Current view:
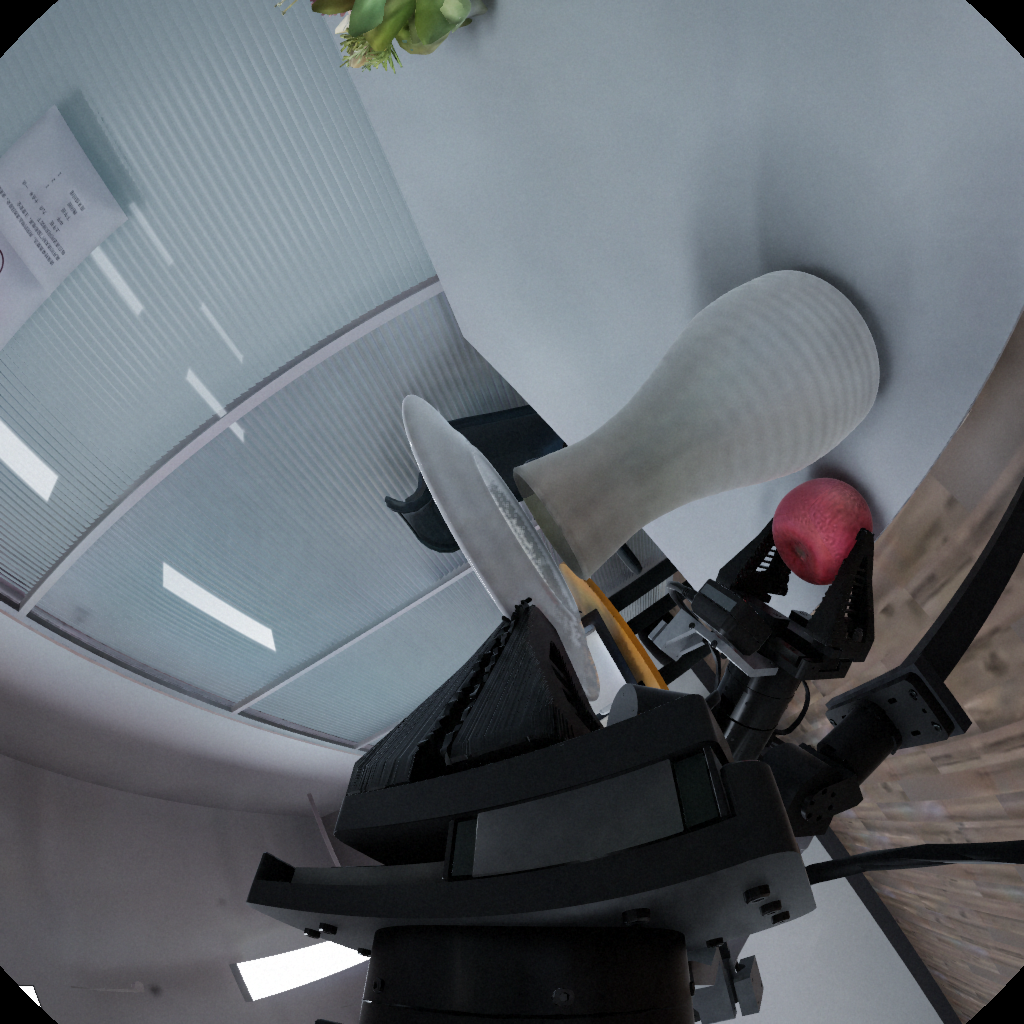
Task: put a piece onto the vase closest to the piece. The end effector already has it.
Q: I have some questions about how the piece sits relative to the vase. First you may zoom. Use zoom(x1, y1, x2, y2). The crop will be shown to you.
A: zoom(370, 350, 670, 650)
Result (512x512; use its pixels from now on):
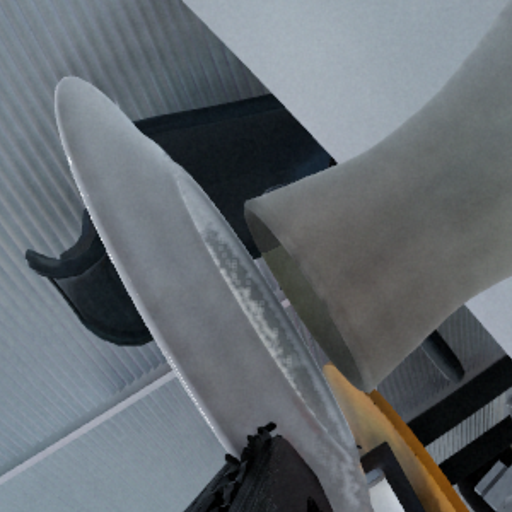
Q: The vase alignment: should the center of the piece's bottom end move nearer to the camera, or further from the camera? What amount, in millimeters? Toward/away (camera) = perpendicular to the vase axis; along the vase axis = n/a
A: Unclear from this view: probably between 3 mm nearer and 12 mm further. A closer look or another angle would help.
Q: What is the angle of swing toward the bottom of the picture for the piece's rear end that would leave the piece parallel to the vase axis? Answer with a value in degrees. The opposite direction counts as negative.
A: +1
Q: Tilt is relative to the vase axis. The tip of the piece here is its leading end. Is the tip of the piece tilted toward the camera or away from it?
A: toward
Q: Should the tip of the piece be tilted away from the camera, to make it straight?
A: Yes
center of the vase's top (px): (303, 299)
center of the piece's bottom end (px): (268, 310)
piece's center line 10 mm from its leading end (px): (236, 330)
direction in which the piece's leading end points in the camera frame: [0.84, -0.53, -0.11]
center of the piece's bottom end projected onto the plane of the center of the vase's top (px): (298, 291)
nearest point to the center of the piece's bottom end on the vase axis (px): (274, 318)
